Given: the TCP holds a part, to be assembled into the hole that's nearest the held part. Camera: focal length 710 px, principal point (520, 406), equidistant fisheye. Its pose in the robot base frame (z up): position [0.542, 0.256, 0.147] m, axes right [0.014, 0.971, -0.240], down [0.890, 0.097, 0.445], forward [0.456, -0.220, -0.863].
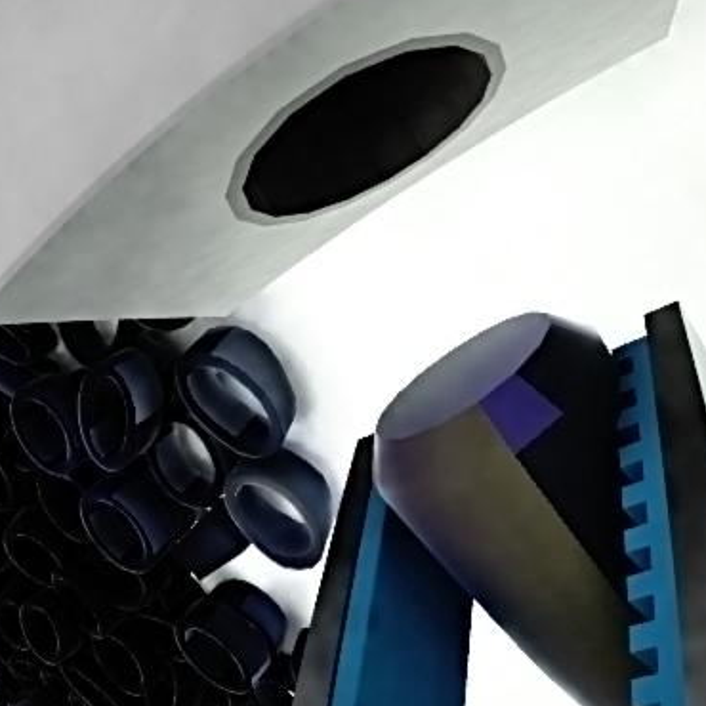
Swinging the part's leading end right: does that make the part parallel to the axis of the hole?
yes
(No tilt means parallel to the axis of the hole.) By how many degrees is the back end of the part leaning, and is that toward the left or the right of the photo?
4°, toward the right.
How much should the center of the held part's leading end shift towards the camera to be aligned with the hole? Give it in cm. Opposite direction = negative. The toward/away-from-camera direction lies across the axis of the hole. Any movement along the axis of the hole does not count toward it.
-0.4
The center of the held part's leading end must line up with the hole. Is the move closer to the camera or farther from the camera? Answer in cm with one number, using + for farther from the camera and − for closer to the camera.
0.4
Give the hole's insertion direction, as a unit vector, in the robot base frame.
[-0.80, -0.57, -0.20]
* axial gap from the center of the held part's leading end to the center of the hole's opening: 2.5 cm
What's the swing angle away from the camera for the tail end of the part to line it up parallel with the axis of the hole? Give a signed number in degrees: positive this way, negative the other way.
-17
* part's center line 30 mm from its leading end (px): (613, 583)
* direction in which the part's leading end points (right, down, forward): [-0.54, -0.77, -0.35]
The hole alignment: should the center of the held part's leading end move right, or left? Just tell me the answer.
right
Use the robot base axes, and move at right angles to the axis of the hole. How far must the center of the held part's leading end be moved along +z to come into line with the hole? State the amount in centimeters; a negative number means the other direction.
-0.5
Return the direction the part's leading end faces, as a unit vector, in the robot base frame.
[-0.85, -0.52, 0.09]
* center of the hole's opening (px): (371, 138)
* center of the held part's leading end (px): (457, 369)
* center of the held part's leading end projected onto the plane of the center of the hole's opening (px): (325, 149)
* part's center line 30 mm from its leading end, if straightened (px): (618, 629)
